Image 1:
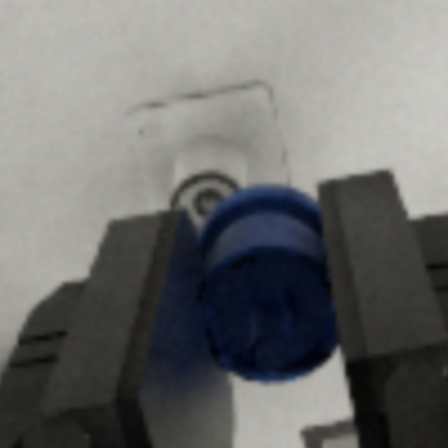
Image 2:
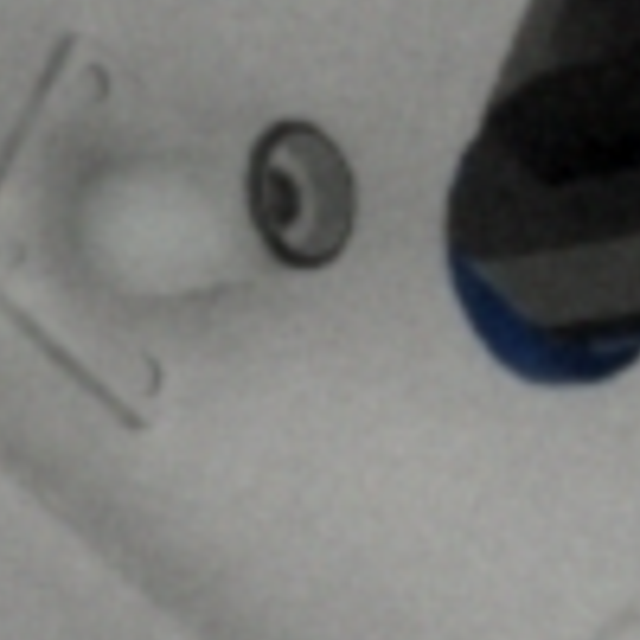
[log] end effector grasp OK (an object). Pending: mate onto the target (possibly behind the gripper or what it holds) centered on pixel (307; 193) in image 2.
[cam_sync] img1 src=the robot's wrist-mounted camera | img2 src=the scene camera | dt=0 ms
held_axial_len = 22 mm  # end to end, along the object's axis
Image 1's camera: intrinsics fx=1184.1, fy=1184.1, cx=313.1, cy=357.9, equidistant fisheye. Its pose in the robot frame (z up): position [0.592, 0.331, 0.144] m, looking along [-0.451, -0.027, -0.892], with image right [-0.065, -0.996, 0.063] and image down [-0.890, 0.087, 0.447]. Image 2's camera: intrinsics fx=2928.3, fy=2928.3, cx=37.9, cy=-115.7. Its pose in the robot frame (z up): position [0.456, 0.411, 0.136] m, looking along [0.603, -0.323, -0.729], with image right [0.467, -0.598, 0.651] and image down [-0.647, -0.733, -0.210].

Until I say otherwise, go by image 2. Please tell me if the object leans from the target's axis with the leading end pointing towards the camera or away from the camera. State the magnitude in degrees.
Away, 2 deg
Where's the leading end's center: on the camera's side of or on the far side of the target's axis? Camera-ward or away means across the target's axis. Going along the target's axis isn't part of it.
Far side
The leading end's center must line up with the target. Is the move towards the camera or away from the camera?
Towards
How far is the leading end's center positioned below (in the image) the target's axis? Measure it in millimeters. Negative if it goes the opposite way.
5.1
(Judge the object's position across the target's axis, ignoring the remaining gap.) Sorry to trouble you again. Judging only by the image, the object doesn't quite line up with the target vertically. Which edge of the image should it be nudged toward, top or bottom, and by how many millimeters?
Top, 5.1 mm
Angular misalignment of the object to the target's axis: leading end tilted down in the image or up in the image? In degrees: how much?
Down, 1 deg
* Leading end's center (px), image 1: (269, 251)
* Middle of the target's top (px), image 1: (208, 210)
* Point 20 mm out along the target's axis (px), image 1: (205, 282)
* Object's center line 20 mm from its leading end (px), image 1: (268, 343)
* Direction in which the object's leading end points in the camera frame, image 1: [-0.03, -0.46, 0.89]
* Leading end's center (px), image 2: (533, 251)
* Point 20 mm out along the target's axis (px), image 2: (591, 140)
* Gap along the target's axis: 12.2 mm
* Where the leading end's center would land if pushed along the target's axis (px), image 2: (364, 277)
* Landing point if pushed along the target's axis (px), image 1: (265, 210)
